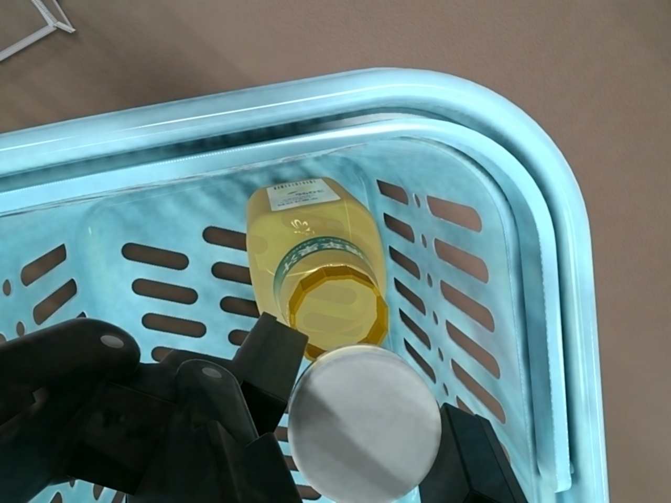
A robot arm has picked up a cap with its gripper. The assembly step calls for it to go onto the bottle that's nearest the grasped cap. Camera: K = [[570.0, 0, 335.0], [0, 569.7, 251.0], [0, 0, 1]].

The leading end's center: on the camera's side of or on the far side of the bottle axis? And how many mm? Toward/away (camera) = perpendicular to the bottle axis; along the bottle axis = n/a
far side, 13.0 mm
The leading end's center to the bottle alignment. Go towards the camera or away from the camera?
towards
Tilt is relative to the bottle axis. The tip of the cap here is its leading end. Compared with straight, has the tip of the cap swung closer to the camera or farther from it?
farther
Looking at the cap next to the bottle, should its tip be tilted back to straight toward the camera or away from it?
Its tip should be tilted back toward the camera.
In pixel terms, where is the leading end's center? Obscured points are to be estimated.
(359, 414)
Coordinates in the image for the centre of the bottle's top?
(340, 322)
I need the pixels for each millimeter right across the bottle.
3.0
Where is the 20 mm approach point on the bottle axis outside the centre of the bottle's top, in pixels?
(350, 346)
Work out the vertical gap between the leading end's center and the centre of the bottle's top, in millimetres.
34.7 mm
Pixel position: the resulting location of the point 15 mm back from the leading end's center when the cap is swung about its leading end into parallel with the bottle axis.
(370, 444)
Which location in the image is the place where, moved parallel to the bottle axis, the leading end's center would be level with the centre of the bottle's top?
(340, 361)
